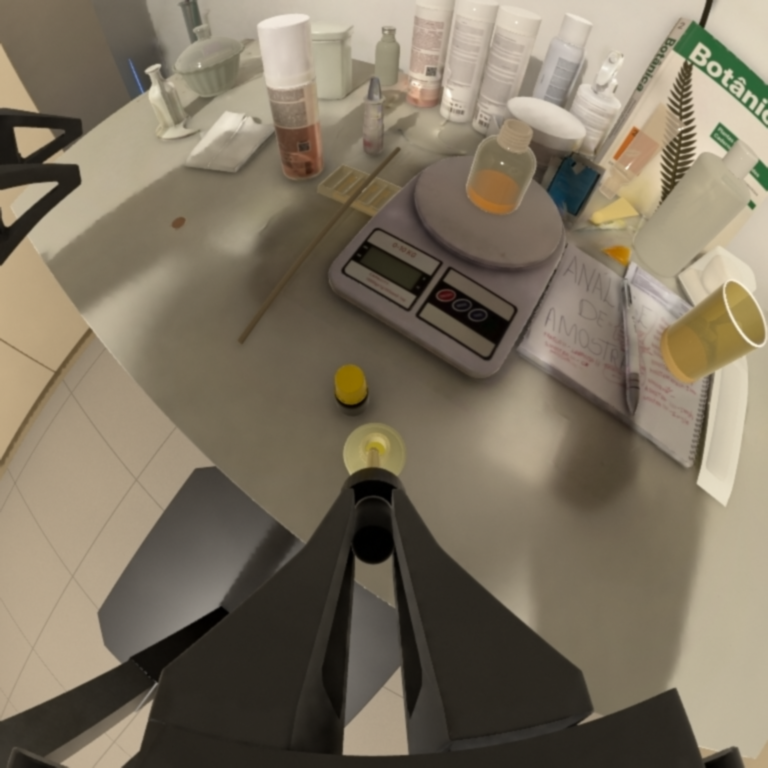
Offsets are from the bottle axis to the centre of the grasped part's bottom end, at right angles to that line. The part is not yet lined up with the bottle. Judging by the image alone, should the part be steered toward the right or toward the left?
Toward the right

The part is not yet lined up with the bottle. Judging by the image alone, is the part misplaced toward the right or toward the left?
Toward the left

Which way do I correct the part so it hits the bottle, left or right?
right

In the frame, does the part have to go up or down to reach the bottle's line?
It has to go up in the frame.

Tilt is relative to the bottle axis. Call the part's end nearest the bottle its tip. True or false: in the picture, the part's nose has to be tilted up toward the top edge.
False

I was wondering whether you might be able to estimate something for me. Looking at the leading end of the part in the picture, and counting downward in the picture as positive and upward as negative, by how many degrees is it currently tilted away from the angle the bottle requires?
-24°

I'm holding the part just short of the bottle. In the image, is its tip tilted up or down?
Up
